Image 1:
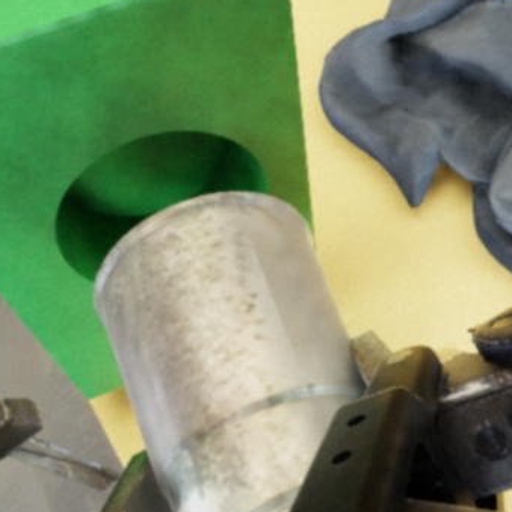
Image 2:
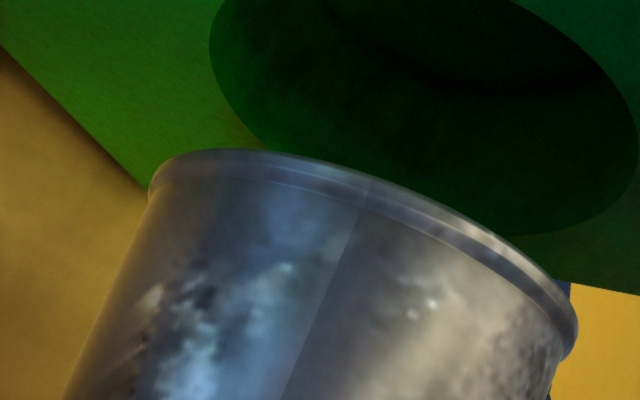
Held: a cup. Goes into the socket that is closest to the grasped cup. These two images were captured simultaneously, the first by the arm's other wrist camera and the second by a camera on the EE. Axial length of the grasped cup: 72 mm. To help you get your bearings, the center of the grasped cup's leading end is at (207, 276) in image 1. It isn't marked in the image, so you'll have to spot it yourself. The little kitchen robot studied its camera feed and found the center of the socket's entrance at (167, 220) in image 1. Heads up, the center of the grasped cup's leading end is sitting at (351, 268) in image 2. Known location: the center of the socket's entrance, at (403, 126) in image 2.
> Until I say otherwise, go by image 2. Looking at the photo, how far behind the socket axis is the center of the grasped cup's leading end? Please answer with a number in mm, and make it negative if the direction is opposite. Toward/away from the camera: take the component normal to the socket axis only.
5.8
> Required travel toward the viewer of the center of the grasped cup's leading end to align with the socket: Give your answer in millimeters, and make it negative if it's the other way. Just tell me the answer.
5.8
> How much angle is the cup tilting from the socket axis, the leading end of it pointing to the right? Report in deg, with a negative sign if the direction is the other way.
-1
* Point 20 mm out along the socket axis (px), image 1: (183, 269)
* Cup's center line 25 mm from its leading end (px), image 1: (234, 349)
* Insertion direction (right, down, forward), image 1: [-0.30, -0.69, 0.66]
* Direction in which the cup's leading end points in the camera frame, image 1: [-0.31, -0.68, 0.66]
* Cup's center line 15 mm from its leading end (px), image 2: (316, 359)
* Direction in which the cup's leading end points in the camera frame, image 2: [0.36, -0.84, 0.41]
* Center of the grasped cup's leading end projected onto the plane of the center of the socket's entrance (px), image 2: (402, 145)
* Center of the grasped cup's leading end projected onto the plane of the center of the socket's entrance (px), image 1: (185, 217)
